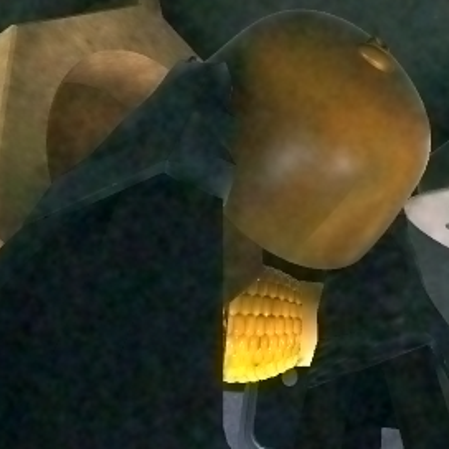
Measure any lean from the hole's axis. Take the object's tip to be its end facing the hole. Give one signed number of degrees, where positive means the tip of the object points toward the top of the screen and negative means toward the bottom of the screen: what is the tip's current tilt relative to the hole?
-17

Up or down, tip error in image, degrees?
Down 17°

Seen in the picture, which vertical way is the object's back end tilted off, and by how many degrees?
Up, 17°

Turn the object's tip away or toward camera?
away

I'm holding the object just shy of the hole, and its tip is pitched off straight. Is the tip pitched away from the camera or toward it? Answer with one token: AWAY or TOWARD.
TOWARD

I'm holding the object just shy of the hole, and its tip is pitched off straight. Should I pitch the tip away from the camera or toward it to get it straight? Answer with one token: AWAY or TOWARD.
AWAY

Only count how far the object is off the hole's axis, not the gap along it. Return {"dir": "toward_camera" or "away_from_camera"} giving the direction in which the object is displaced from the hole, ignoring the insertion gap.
{"dir": "toward_camera"}

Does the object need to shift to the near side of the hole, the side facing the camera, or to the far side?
far

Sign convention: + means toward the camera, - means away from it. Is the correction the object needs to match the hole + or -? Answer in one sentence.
The correction is -.

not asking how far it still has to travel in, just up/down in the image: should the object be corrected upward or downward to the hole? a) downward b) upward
b
